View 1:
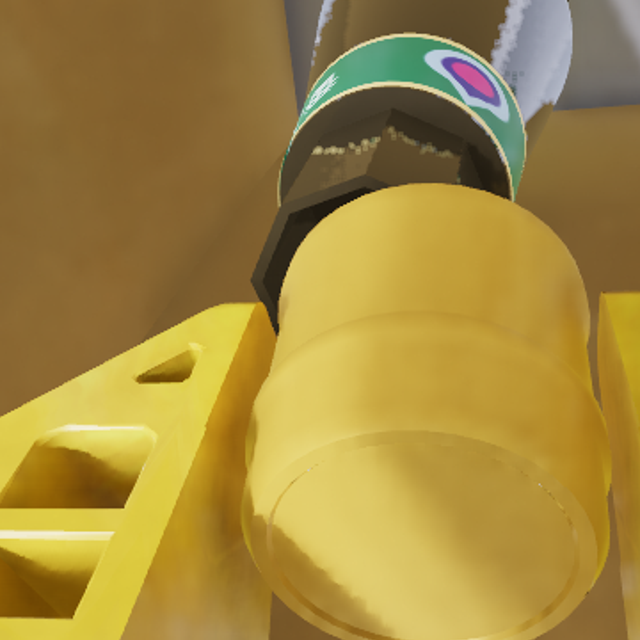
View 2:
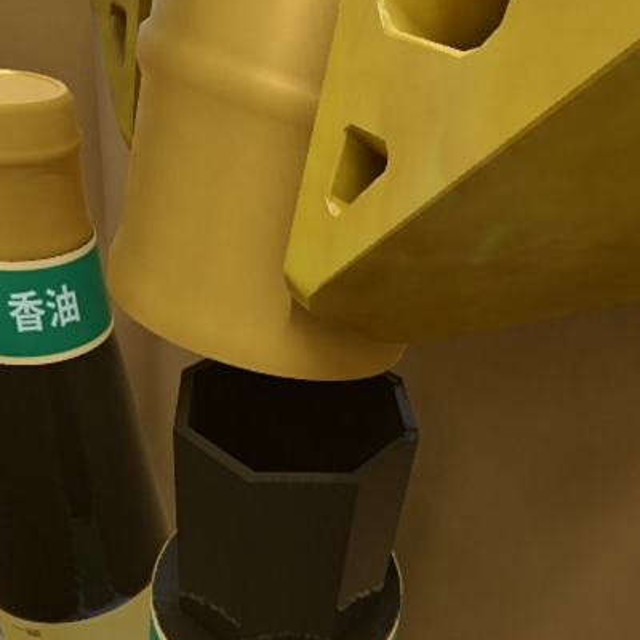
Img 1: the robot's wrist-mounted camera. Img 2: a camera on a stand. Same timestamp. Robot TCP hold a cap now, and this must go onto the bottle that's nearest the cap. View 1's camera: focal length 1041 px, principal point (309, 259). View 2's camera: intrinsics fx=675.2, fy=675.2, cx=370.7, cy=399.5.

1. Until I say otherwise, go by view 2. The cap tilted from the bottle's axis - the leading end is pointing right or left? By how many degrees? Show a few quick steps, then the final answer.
Leading end at (263, 306)
20 mm back along its center line: (308, 126)
If it were straight, that would be at (271, 125)
The difference has a component of 36.2 px right
At about 10.2 px/mm, that's 36.2 / 10.2 = 3.5 mm
Its tail end leans asin(3.5 / 20) = 10° that way, so its leading end points left
Answer: left, 10 deg
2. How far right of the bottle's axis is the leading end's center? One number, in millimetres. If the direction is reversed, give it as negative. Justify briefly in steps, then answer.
Leading end at (263, 306), bottle at (299, 400)
Gap along the axis ≈ 7.7 mm
Pushed straight on, it lands at (260, 361)
Its miss has a component of 40.7 px left
Scale that way ≈ 8.6 px/mm
Offset = 40.7 / 8.6 = 4.7 mm
Answer: -4.7
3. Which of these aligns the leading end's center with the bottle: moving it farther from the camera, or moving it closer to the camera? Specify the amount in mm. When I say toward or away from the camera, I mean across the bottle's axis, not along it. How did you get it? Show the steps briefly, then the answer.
View 2: leading end at (263, 306), bottle at (299, 400)
View 1: leading end at (431, 311), bottle at (364, 287)
Let g be the gap along the axis, d the offset away from view 2's camera, and s the offset to the right in view 2
s ≈ -4.7 mm
In view 2 it looks 10.4 mm out along the axis: 0.8 g + 0.6 d + 0.02 s = 10.4
In view 1 it looks 8.0 mm across the axis (right is positive): 0.99 d - 0.17 s = 8.0
Solving: g = 7.7 mm, d = 7.3 mm
Answer: closer, 7.3 mm
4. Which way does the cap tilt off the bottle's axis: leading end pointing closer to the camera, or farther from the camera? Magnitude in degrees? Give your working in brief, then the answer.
If it were straight, the cap would be seen about 61° from end-on
It's seen about 69° from end-on
Its tail end leans 69 - 61 = 8° farther from the camera, so its leading end points closer to the camera
Answer: closer, 8 deg
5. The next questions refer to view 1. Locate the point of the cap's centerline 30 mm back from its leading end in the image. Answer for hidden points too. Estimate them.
(421, 519)
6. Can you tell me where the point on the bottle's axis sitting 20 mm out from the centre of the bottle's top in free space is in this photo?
(338, 365)
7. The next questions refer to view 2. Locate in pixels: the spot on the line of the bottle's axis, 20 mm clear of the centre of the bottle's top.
(314, 235)
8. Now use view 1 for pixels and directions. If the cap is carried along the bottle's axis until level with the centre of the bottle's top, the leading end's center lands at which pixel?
(436, 284)
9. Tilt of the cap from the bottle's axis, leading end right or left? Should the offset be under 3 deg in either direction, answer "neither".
left
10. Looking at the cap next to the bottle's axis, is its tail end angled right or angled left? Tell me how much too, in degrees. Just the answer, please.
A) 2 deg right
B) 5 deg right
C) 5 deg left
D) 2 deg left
B
